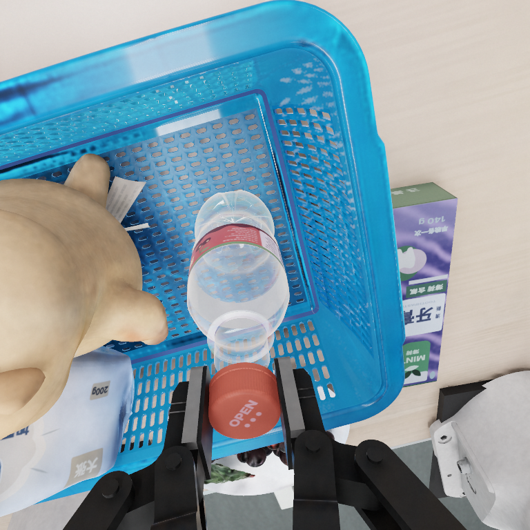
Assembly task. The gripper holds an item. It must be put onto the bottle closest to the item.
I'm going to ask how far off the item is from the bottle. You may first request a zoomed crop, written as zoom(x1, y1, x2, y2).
zoom(150, 280, 320, 450)
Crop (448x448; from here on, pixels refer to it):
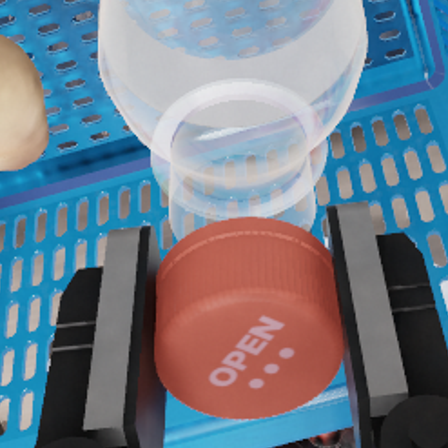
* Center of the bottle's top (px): [239, 155]
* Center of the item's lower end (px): [246, 283]
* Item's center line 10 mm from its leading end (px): [249, 334]
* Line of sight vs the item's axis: 47 degrees
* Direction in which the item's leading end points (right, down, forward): [-0.08, -0.49, 0.87]
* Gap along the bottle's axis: 27.2 mm
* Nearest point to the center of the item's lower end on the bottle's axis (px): [245, 268]
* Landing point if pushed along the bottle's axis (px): [240, 170]

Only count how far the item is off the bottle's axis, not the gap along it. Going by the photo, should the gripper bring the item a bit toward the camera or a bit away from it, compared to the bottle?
A bit toward the camera, 3.5 mm.

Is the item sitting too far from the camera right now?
Yes
